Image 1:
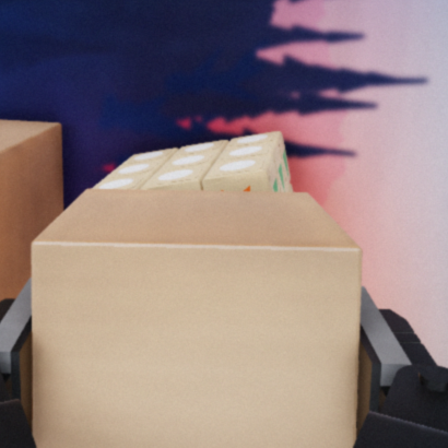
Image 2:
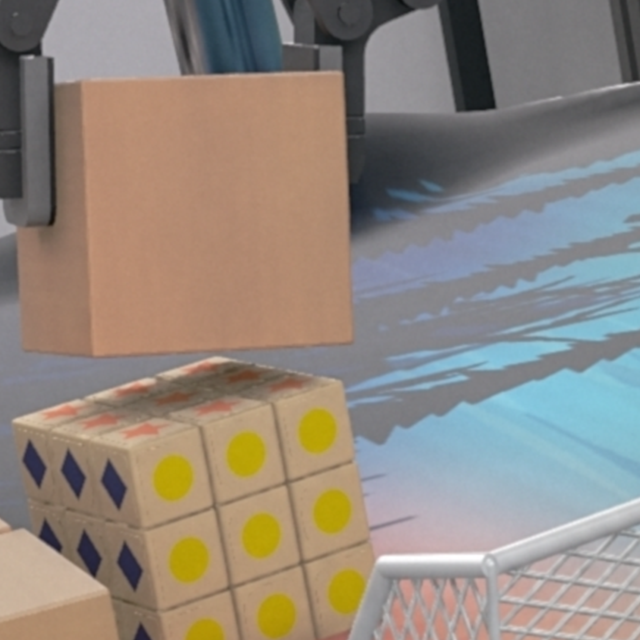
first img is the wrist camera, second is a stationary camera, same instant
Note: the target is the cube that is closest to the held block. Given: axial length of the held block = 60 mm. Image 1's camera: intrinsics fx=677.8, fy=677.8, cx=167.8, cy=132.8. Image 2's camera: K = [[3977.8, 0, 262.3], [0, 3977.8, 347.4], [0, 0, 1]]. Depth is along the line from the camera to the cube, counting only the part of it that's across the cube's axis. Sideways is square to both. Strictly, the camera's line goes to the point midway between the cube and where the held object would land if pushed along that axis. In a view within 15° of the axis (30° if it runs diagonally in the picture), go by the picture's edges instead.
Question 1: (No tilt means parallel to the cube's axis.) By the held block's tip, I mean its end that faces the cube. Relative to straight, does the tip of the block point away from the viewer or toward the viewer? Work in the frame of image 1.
away

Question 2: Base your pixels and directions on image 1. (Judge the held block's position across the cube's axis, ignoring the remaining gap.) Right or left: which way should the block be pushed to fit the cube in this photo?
It should be pushed to the left.

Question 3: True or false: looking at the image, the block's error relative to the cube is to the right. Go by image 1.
True

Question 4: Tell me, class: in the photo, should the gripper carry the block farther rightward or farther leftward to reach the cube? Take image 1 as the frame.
It should carry it farther leftward.

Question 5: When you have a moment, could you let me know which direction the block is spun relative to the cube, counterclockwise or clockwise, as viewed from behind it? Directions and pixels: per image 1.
Clockwise

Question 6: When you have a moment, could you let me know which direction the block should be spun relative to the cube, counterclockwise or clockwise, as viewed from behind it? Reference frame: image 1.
Counterclockwise

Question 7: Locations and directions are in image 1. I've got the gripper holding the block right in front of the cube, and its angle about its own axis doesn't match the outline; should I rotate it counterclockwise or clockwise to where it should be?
Rotate it 12° counterclockwise.

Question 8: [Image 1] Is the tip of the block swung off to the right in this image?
No.

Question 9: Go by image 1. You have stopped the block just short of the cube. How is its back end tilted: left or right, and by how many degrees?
Right, 7°

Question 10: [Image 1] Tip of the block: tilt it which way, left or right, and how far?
7° to the right
